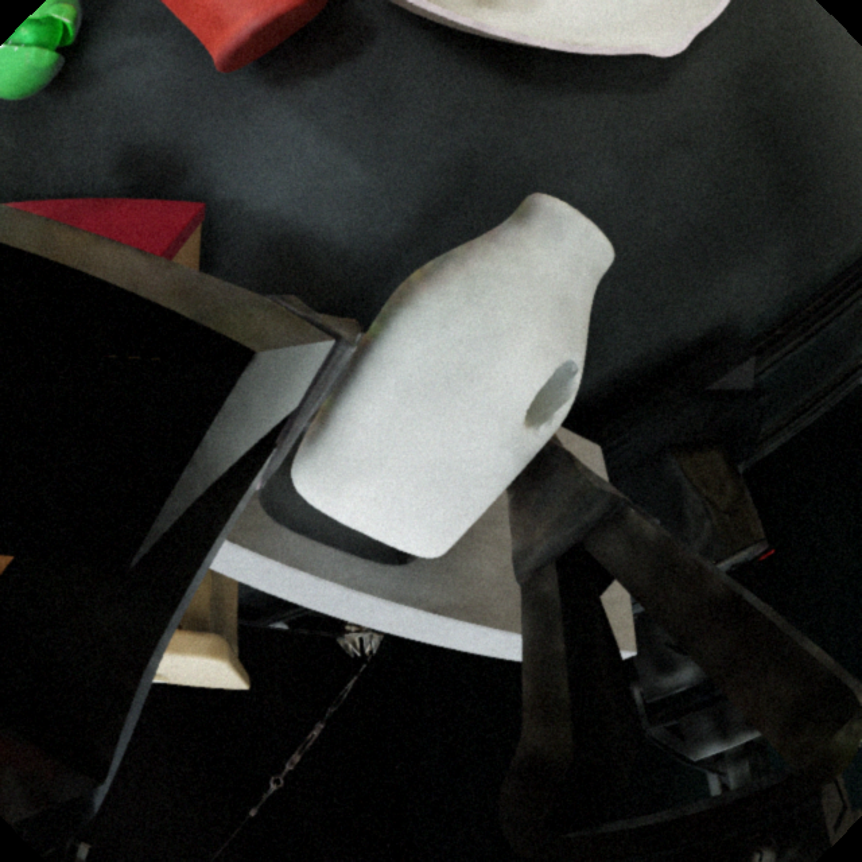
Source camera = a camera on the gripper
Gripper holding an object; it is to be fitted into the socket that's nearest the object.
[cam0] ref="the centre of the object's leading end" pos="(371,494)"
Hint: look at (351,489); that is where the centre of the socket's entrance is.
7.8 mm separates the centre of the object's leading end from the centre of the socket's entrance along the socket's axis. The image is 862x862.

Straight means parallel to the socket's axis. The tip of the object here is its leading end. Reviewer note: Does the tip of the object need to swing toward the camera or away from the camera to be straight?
The tip needs to swing 20° away from the camera.
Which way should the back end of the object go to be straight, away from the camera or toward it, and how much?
Toward the camera, 20 degrees.
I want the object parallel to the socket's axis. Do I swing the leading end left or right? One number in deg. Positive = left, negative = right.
-5
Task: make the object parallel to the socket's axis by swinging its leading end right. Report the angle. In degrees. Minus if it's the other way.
5
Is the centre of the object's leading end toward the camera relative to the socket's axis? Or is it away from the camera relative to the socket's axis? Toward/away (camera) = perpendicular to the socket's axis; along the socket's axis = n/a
Toward
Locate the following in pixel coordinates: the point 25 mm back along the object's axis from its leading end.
(433,410)
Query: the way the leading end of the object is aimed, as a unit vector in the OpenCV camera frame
[-0.56, 0.75, 0.36]
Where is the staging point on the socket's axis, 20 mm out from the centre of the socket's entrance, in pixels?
(377,440)
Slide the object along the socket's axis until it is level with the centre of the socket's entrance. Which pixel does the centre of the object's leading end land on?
(361,510)
